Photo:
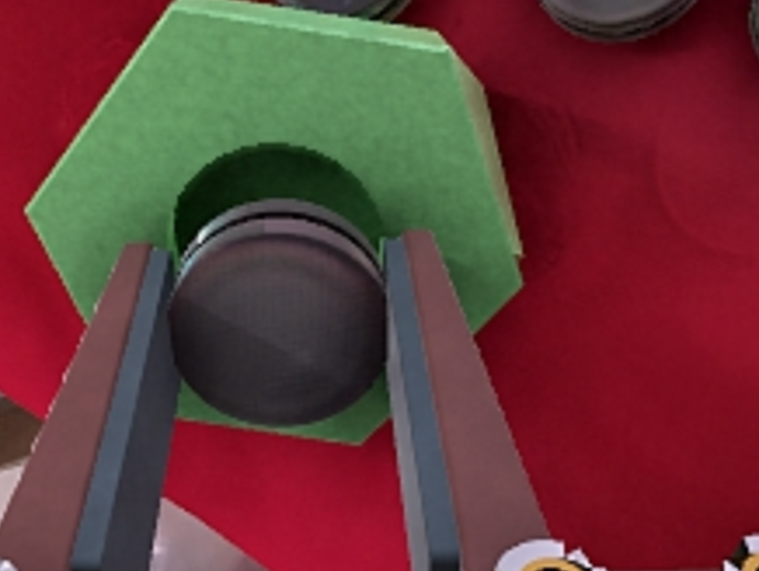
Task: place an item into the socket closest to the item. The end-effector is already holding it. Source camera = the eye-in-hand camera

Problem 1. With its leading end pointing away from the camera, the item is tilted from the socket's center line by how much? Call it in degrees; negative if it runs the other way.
-2
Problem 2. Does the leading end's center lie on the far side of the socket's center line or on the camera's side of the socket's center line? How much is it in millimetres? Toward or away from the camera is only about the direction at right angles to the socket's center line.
Far side, 4.9 mm
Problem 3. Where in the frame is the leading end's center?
[281, 295]
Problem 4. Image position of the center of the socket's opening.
[275, 249]
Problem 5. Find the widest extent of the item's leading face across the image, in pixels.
209 px
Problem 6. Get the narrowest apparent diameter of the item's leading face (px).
185 px
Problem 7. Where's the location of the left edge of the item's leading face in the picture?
[176, 285]
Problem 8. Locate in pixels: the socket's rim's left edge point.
[166, 237]
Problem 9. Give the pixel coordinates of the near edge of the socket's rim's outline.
[286, 143]
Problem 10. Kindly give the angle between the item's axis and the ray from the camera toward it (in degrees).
27 degrees
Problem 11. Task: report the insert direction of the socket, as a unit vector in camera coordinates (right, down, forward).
[0.04, -0.42, 0.91]
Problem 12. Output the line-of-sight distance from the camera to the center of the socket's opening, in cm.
14.7 cm
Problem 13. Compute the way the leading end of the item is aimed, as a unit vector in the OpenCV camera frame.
[0.03, -0.45, 0.89]
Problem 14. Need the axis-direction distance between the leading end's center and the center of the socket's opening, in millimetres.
6.8 mm
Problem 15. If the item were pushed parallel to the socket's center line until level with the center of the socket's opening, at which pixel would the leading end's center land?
[282, 277]
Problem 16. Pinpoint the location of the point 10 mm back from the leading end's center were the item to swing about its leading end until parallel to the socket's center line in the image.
[278, 324]
